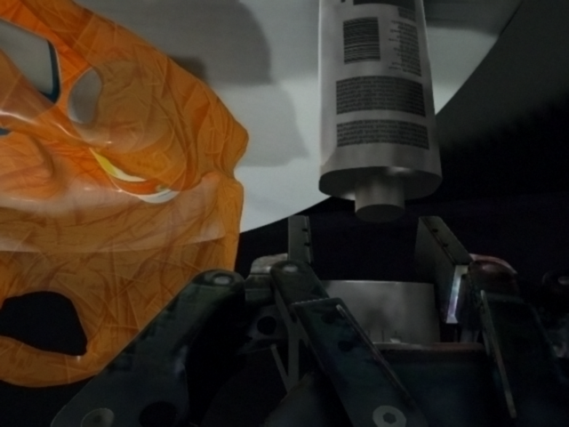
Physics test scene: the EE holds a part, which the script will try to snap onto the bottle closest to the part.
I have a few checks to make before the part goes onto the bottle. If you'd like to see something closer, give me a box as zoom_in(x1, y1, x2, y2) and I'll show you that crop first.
zoom_in(260, 150, 460, 350)
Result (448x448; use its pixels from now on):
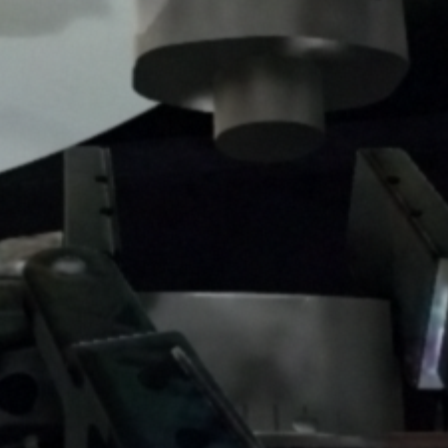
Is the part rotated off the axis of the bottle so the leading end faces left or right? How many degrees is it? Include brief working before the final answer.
Leading end at (240, 302)
10 mm back along its center line: (241, 368)
If it were straight, that would be at (242, 367)
The difference has a component of 1.0 px left
At about 6.63 px/mm, that's 1.0 / 6.63 = 0.2 mm
Its back end leans asin(0.2 / 10) = 1° that way, so its leading end points right
So: 1° right
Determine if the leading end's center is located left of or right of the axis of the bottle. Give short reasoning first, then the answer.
Leading end at (240, 302), bottle at (269, 142)
Gap along the axis ≈ 26.9 mm
Pushed straight on, it lands at (234, 143)
Its miss has a component of 35.6 px left
Scale that way ≈ 6.13 px/mm
Offset = 35.6 / 6.13 = 5.8 mm
So: Left
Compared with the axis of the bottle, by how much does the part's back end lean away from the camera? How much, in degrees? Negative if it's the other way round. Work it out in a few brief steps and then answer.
If it were straight, the part would be seen about 77° from end-on
It's seen about 84° from end-on
Its back end leans 84 - 77 = 7° farther from the camera, so its leading end points closer to the camera
So: 7
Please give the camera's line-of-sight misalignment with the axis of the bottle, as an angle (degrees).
68
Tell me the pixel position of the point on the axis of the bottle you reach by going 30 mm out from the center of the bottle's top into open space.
(279, 322)
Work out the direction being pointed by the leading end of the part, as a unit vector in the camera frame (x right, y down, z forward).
[0.02, -0.96, 0.26]
